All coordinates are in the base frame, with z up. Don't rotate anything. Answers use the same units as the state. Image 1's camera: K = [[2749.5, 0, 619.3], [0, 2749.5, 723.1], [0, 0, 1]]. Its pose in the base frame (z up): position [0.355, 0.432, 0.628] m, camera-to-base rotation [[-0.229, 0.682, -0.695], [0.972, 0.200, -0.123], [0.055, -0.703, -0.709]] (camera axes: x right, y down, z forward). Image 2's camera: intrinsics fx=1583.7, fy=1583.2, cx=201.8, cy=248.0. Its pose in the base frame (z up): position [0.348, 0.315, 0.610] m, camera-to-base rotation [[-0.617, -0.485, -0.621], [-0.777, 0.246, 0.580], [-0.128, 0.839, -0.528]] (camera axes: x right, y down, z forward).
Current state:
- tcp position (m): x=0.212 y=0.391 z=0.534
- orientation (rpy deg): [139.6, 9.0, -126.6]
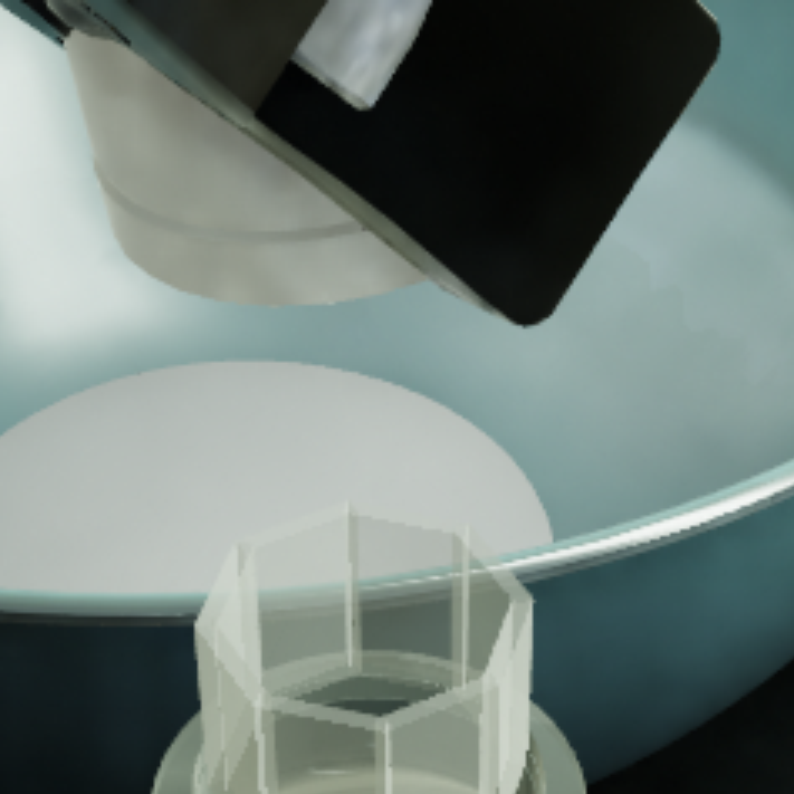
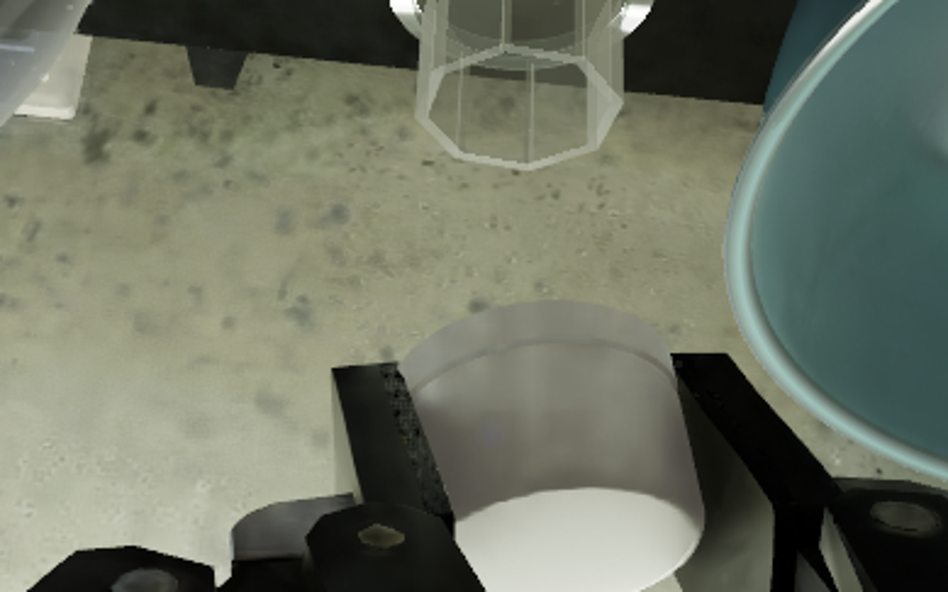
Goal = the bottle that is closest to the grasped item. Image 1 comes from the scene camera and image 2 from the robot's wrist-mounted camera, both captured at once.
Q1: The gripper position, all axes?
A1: x=0.212 y=0.391 z=0.534
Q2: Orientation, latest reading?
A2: [139.6, 9.0, -126.6]
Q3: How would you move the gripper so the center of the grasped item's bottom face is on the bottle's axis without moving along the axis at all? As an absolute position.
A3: x=0.213 y=0.393 z=0.534
